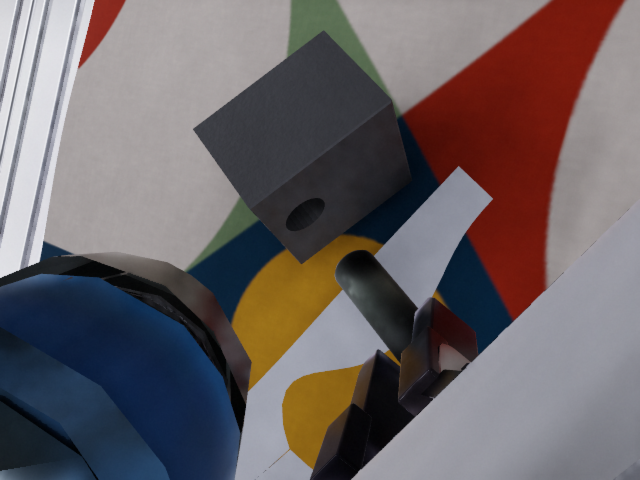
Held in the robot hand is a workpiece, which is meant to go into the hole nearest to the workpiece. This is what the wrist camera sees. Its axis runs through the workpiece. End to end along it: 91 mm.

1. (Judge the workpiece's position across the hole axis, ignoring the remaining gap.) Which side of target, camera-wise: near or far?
Far.
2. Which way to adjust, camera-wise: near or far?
Near.
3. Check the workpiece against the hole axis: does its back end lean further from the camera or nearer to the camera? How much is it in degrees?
5 deg nearer
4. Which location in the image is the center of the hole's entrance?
(305, 214)
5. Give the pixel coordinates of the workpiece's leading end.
(347, 259)
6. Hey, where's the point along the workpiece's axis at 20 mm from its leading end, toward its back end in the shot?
(381, 301)
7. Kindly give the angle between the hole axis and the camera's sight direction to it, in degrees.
61
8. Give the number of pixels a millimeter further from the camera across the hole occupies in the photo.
1.3
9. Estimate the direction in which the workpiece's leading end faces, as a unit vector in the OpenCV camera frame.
[-0.53, -0.67, 0.52]
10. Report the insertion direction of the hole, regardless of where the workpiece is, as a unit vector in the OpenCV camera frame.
[-0.55, -0.72, 0.43]
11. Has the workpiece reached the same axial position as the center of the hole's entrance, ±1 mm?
no
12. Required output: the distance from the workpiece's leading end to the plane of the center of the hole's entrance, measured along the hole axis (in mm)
22.9
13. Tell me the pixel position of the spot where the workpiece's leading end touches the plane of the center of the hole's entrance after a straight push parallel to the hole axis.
(311, 213)
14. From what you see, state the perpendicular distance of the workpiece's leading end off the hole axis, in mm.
2.8
